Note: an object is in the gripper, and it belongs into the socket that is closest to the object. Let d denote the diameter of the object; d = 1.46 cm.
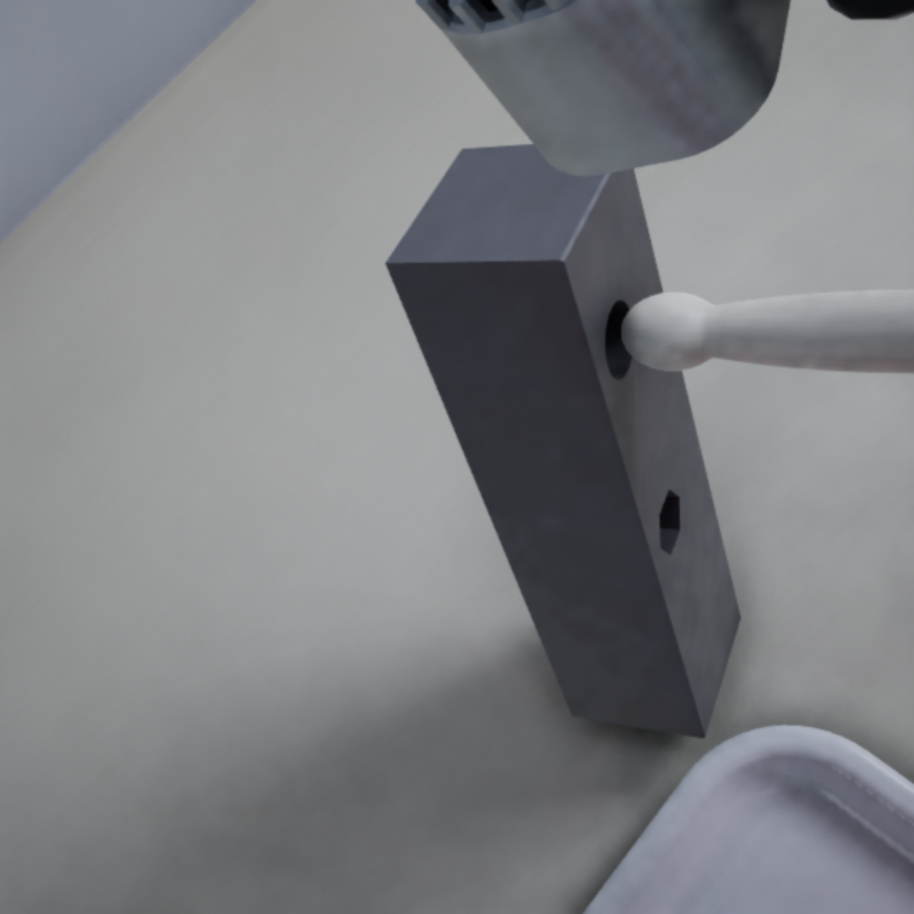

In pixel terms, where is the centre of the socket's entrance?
[619, 340]
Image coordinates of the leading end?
[622, 331]
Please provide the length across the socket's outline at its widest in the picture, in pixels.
80
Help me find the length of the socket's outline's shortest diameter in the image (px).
29
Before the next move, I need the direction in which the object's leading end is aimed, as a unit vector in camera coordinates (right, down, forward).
[-0.88, -0.05, 0.48]
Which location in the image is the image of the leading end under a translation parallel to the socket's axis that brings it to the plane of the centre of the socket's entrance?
[615, 331]
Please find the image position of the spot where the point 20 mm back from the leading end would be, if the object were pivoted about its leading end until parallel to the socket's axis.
[726, 332]
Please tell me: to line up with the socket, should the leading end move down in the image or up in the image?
down
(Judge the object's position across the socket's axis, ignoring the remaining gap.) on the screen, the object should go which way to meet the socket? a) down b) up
a
